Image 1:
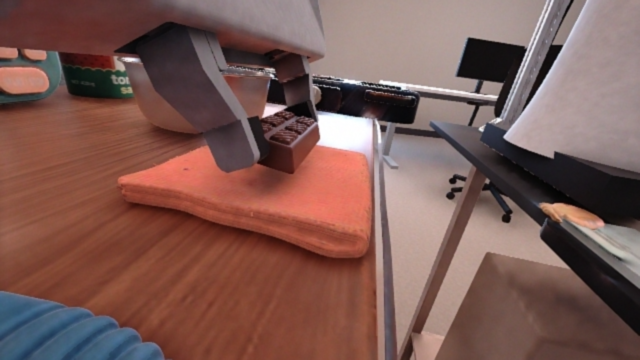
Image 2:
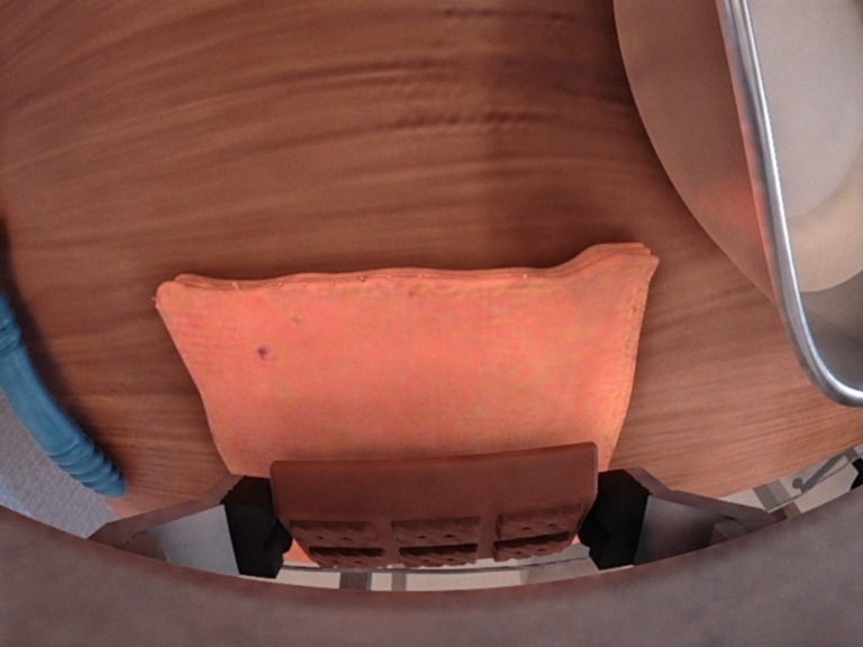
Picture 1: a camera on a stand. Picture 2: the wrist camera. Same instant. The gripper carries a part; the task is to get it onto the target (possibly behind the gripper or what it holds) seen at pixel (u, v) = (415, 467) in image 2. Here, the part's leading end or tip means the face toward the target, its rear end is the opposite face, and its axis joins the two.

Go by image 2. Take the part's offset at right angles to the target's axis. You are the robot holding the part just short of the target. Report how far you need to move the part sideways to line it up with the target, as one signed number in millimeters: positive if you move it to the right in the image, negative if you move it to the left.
-5 mm
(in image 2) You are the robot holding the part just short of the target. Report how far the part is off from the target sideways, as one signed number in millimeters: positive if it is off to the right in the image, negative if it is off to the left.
+5 mm
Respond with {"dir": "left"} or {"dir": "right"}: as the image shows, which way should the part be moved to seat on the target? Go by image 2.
{"dir": "left"}
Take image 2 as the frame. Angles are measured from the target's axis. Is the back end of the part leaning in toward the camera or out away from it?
away
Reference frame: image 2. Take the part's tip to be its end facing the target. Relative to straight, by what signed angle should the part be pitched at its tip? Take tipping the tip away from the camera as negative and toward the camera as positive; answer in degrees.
-8°
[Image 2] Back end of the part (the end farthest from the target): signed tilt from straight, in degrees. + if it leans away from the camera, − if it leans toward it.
8°
